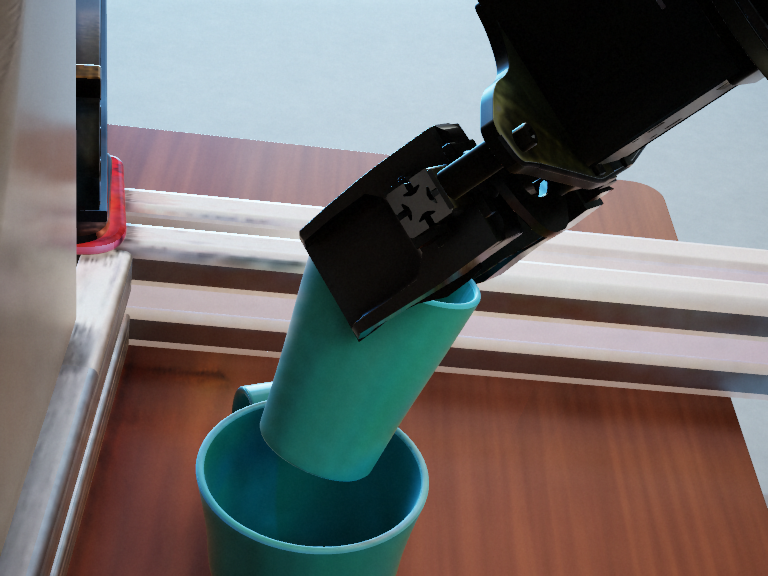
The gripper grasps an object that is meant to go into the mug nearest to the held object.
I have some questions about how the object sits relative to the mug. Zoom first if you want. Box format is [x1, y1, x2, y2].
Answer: [120, 196, 500, 576]
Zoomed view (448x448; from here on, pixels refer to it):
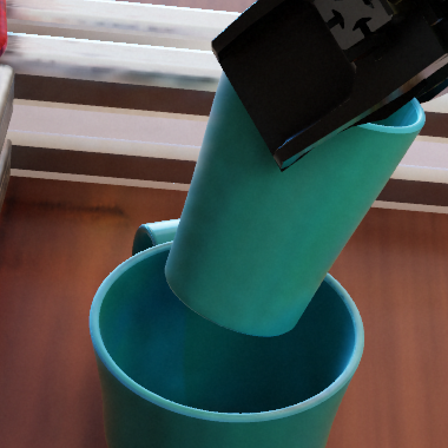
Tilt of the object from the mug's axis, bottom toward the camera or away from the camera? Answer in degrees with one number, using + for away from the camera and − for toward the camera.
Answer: -13
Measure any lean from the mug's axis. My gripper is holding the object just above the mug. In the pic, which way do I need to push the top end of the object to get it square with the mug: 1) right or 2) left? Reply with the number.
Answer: 2
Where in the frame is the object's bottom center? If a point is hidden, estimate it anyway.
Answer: [229, 296]
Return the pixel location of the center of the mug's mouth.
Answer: [228, 320]
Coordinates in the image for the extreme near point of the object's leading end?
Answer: [230, 332]
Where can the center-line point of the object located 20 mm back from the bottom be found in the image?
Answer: [266, 216]
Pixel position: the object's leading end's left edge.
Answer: [163, 270]
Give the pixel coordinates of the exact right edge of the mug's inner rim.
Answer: [356, 335]
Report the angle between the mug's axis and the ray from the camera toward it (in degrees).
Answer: 49
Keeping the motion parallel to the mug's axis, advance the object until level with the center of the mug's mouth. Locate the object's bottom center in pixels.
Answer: [227, 321]
